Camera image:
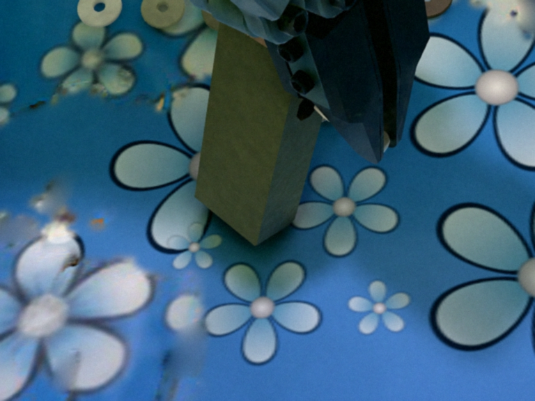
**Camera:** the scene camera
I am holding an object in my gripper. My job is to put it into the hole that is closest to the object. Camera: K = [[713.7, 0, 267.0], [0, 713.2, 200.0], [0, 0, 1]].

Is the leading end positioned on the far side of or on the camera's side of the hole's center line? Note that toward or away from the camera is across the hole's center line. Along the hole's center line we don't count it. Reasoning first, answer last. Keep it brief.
Leading end at [317, 104], hole at [308, 105]
Gap along the axis ≈ 0.1 mm
Pushed straight in, it lands at [317, 104]
Its miss has a component of 6.6 px away from the camera
Scale that way ≈ 1.62 px/mm
Offset = 6.6 / 1.62 = 4.1 mm
=> far side
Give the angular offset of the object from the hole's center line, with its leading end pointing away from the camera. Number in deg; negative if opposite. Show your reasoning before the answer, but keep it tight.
Leading end at [317, 104]
20 mm back along its center line: [374, 140]
If it were straight, that would be at [373, 140]
The difference has a component of 0.5 px away from the camera
At about 1.35 px/mm, that's 0.5 / 1.35 = 0.4 mm
Its tail end leans asin(0.4 / 20) = 1° that way, so its leading end points towards the camera
=> -1
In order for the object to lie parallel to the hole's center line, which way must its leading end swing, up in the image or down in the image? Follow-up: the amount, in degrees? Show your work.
Leading end at [317, 104]
20 mm back along its center line: [374, 140]
If it were straight, that would be at [373, 140]
The difference has a component of 0.6 px up in the image
At about 3.75 px/mm, that's 0.6 / 3.75 = 0.2 mm
Its tail end leans asin(0.2 / 20) = 1° that way, so its leading end points down in the image
=> up, 1°
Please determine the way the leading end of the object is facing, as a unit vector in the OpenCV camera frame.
[-0.73, -0.55, 0.41]
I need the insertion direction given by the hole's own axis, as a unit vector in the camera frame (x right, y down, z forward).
[-0.72, -0.55, 0.43]
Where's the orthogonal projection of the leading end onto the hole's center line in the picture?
[309, 105]
